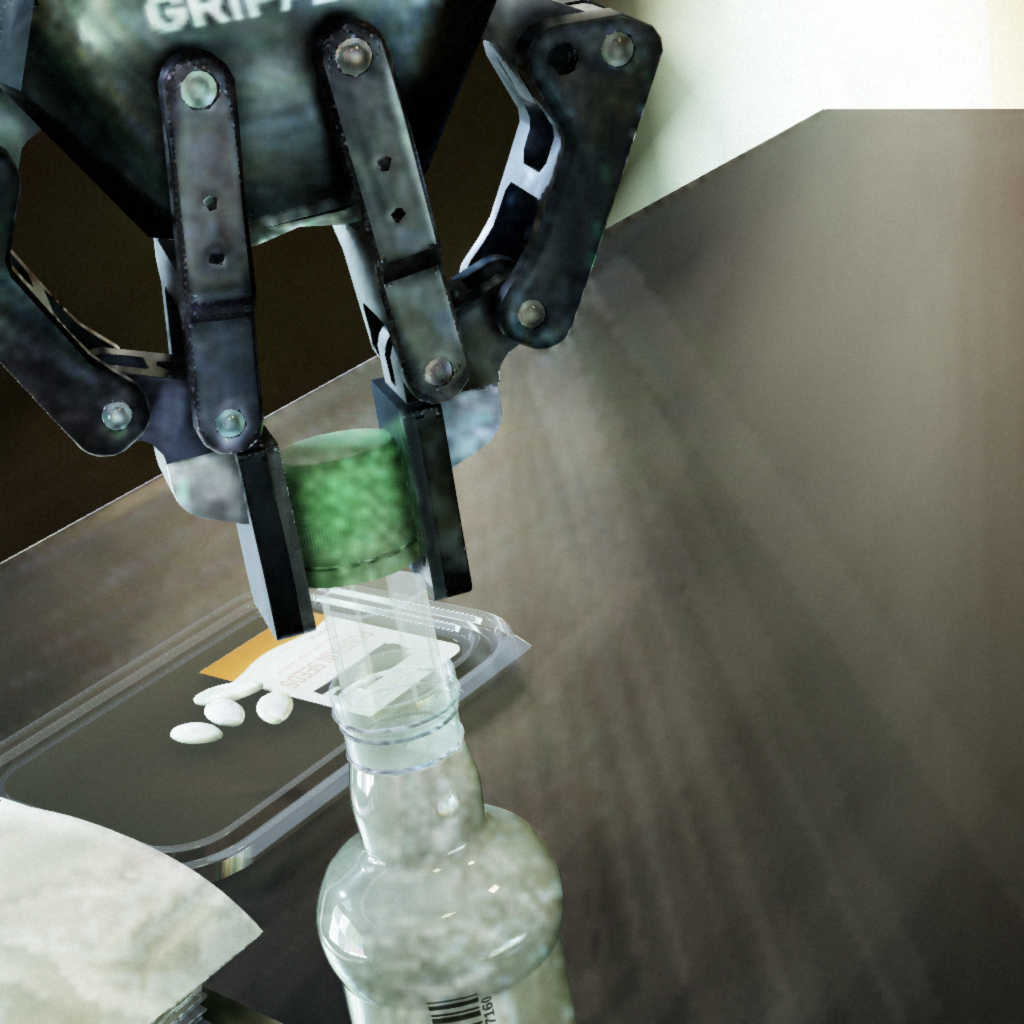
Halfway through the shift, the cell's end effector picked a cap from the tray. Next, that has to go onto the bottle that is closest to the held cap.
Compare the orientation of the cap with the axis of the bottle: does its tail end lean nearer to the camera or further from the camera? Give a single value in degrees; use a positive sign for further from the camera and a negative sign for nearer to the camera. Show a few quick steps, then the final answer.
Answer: If it were straight, the cap would be seen about 67° from end-on
It's seen about 73° from end-on
Its tail end leans 73 - 67 = 6° further from the camera, so its bottom points nearer to the camera
Answer: 6
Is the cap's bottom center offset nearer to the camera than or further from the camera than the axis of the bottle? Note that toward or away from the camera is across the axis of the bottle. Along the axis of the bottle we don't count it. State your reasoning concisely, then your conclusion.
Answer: Bottom at (355, 564), bottle at (373, 593)
Gap along the axis ≈ 4.6 mm
Pushed straight on, it lands at (360, 586)
Its miss has a component of 9.5 px further from the camera
Scale that way ≈ 2.2 px/mm
Offset = 9.5 / 2.2 = 4.3 mm
Answer: Further
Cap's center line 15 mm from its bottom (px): (339, 487)
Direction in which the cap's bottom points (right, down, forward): [0.18, 0.94, 0.28]
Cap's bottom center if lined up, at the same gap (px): (368, 571)
